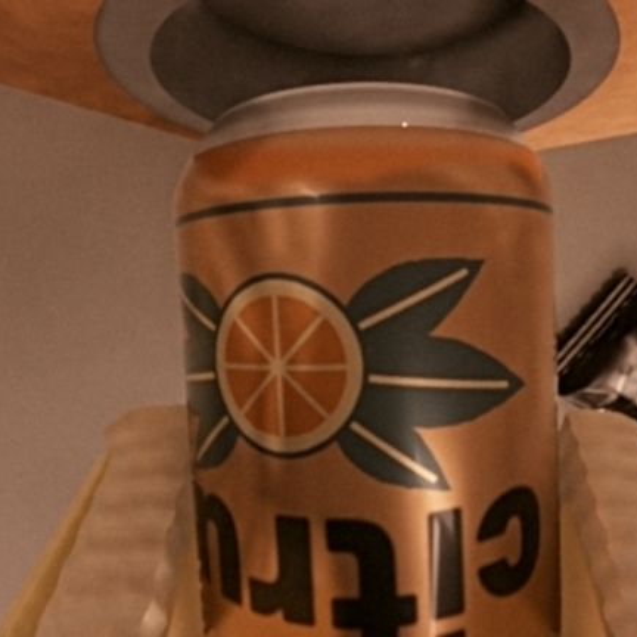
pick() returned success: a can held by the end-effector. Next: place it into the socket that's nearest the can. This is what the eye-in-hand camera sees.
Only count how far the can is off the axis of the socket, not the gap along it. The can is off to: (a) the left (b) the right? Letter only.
a
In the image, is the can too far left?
Yes
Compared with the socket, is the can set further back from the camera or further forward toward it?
Further back
